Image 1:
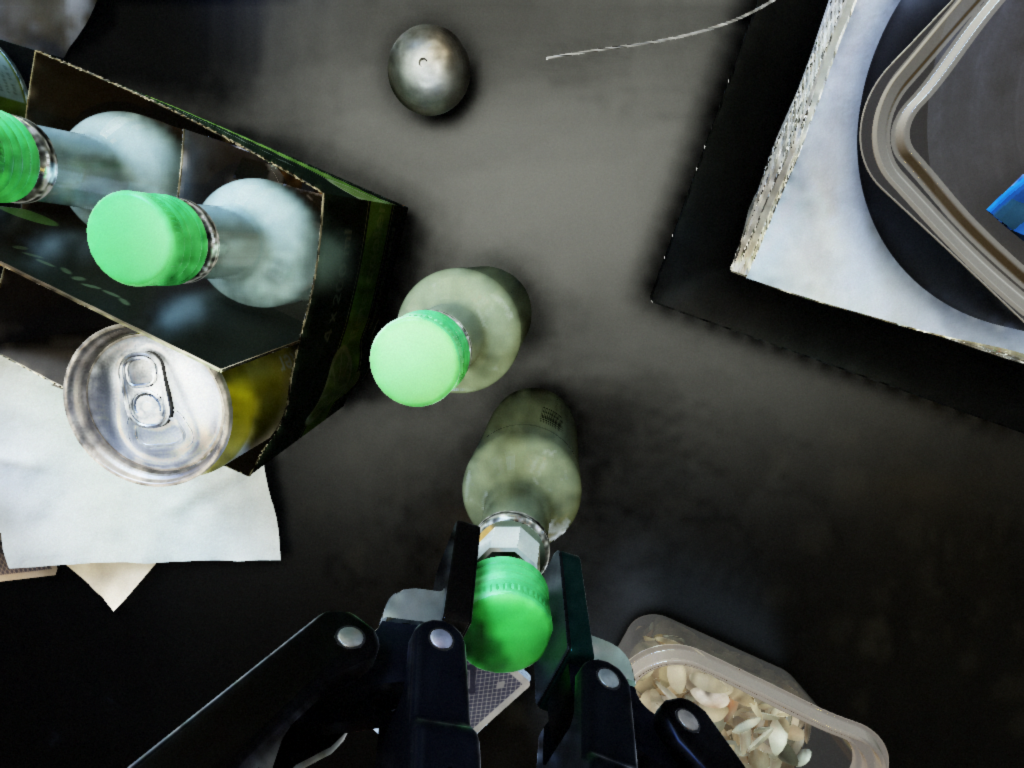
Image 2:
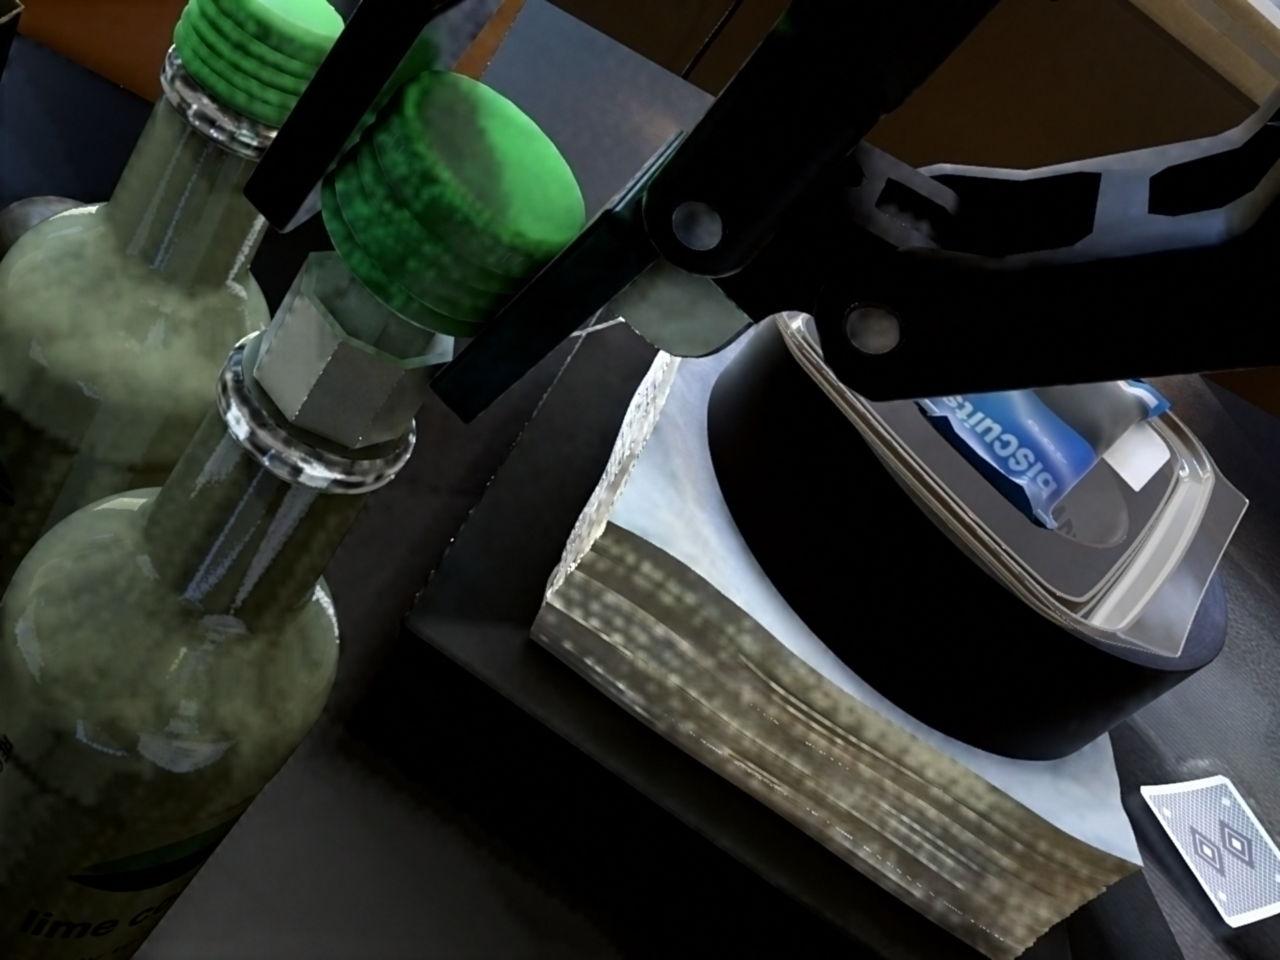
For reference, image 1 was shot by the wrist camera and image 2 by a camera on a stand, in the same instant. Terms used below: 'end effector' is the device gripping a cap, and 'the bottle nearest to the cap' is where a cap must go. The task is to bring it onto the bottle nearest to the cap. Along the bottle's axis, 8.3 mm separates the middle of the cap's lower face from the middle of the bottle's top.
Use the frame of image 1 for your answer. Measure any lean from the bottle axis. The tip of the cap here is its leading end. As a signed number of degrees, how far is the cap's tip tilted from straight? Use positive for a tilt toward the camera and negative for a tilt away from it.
+4°

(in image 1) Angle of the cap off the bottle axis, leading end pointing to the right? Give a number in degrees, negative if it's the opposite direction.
-9

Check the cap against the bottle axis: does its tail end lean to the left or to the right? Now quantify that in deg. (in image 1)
9 degrees right

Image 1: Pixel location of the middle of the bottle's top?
[504, 578]

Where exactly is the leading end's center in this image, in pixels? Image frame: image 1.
[501, 593]

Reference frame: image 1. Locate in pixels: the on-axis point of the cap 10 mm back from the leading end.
[502, 616]

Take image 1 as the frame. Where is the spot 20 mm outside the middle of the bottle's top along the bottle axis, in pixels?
[497, 617]

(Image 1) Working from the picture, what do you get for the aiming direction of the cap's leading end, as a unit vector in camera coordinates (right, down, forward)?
[-0.05, -0.30, 0.95]

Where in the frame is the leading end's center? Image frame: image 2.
[412, 254]

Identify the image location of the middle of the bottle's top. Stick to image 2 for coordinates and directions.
[381, 306]

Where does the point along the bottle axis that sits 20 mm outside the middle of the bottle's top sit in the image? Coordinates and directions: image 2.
[461, 176]

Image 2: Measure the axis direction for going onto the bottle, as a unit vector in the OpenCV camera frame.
[-0.56, 0.64, 0.53]

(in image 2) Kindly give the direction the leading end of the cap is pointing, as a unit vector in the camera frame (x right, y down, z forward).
[-0.67, 0.51, 0.54]

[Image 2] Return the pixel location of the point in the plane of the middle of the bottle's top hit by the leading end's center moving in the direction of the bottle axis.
[380, 305]

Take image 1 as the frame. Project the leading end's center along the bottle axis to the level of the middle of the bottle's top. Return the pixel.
[504, 577]

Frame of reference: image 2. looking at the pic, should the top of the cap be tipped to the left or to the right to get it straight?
left

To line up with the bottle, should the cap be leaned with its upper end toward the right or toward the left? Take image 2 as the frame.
Its upper end should be leaned toward the left.
